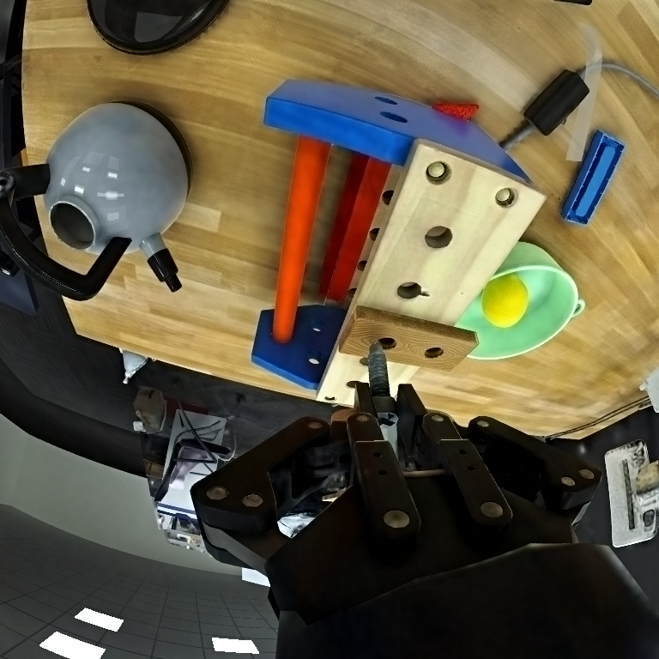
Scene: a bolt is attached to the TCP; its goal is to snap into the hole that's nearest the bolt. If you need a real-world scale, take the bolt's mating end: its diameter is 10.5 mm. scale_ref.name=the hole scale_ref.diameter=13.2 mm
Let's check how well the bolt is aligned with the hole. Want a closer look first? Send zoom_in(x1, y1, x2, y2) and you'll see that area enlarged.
zoom_in(310, 300, 410, 400)
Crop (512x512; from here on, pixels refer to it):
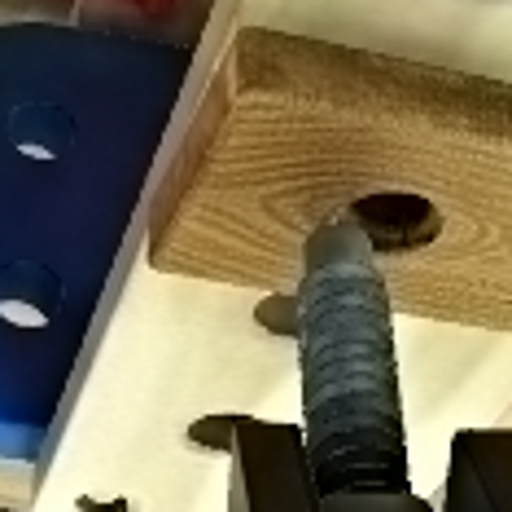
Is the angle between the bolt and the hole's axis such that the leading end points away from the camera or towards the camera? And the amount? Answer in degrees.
away, 10°
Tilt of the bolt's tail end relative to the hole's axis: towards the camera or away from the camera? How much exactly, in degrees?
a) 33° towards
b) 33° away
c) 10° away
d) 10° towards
d
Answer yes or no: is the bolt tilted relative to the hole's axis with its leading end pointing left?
yes
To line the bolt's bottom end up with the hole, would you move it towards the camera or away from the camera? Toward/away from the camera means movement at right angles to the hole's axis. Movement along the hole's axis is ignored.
away
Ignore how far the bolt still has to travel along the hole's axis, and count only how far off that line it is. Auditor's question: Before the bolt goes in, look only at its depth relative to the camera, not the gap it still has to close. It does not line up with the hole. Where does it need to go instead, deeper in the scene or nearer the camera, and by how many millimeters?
Deeper in the scene, 6 mm
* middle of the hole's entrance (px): (388, 224)
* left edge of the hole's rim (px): (336, 227)
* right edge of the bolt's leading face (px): (371, 241)
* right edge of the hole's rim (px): (441, 221)
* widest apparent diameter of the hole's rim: 104 px
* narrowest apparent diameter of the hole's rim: 59 px
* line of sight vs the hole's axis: 56°
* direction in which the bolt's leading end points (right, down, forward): [0.03, -0.69, 0.73]
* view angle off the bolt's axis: 47°
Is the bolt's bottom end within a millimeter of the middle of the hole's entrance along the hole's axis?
no
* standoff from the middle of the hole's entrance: 6 mm
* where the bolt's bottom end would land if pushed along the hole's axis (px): (334, 201)
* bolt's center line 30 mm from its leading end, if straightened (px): (345, 469)
